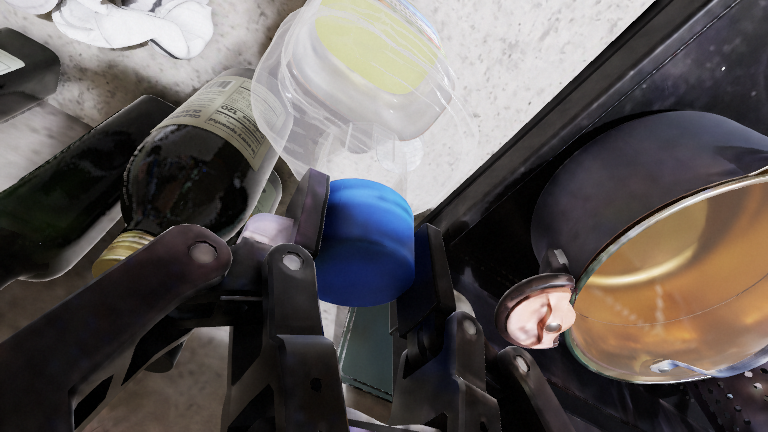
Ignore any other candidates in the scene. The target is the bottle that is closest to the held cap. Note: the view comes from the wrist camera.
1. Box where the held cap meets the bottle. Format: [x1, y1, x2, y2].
[270, 90, 490, 310]
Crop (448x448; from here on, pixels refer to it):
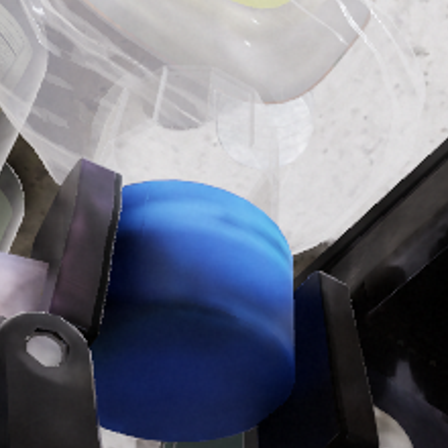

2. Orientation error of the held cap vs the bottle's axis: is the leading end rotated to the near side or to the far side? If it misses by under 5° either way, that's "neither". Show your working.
Leading end at (179, 260)
20 mm back along its center line: (168, 349)
If it were straight, that would be at (169, 334)
The difference has a component of 16.4 px to the far side
At about 4.4 px/mm, that's 16.4 / 4.4 = 3.7 mm
Its back end leans asin(3.7 / 20) = 11° that way, so its leading end points to the near side
Answer: near side

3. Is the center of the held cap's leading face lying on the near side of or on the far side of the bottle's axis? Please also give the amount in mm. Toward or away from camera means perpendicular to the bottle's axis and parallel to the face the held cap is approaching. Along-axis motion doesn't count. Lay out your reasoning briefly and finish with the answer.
Leading end at (179, 260), bottle at (183, 204)
Gap along the axis ≈ 7.3 mm
Pushed straight on, it lands at (182, 237)
Its miss has a component of 33.8 px to the far side
Scale that way ≈ 4.35 px/mm
Offset = 33.8 / 4.35 = 7.8 mm
Answer: far side, 7.8 mm
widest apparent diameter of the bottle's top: 193 px
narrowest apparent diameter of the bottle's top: 161 px
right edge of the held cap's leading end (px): (291, 274)
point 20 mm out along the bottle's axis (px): (175, 270)
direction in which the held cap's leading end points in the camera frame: [0.05, -0.74, 0.67]
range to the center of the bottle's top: 14.6 cm
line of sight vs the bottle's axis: 34°
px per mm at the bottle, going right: 5.4
